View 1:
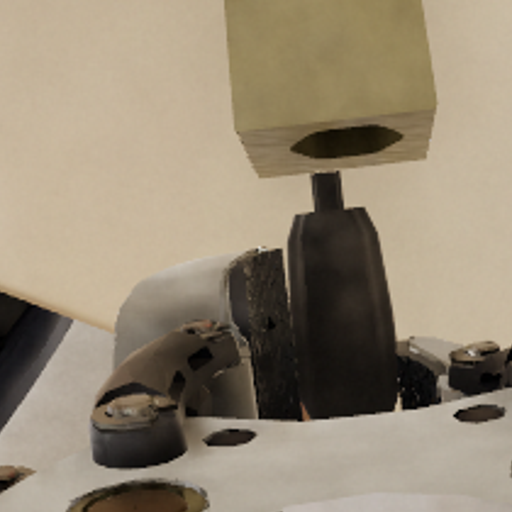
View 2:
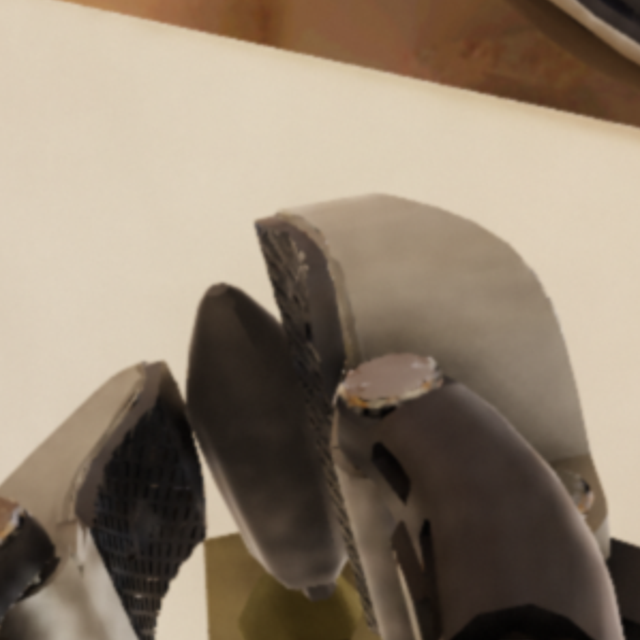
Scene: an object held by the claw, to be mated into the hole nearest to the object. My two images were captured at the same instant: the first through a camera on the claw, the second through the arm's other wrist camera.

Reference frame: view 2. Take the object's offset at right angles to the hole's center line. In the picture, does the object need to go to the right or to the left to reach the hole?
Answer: It needs to go to the left.
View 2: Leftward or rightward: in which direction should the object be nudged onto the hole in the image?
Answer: Leftward
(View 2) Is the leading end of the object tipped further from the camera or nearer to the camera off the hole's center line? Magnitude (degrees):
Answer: nearer, 11 degrees
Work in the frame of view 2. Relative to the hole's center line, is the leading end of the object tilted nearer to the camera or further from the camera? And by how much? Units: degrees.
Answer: nearer, 11 degrees
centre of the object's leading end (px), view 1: (325, 172)
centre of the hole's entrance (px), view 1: (346, 143)
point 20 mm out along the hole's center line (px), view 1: (359, 249)
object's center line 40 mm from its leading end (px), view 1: (349, 386)
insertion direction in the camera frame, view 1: [-0.11, -0.95, 0.29]
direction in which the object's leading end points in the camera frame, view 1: [-0.11, -0.99, 0.08]
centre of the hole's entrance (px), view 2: (299, 615)
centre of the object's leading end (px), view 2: (319, 588)
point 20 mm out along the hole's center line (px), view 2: (269, 552)
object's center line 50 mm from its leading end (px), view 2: (233, 335)
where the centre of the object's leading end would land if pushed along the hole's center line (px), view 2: (325, 602)
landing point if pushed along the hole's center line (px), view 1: (322, 148)
